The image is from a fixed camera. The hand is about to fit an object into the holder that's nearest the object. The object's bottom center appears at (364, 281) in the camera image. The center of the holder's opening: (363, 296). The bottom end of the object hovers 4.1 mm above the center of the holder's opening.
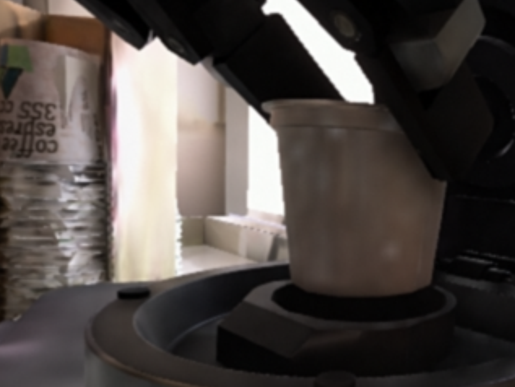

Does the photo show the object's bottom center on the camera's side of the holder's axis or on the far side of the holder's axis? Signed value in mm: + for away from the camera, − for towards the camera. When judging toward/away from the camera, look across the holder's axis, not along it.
0.6
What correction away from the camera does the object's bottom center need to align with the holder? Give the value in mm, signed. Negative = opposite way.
-0.6
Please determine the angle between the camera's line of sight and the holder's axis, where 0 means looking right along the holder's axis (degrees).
75 deg
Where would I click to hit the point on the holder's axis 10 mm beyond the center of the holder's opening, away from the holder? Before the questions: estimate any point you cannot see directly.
(364, 260)
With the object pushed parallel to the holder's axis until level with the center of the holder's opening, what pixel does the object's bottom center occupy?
(363, 296)
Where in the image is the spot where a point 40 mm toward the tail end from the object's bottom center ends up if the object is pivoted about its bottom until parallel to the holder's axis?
(370, 133)
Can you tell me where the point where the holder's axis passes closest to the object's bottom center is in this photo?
(364, 281)
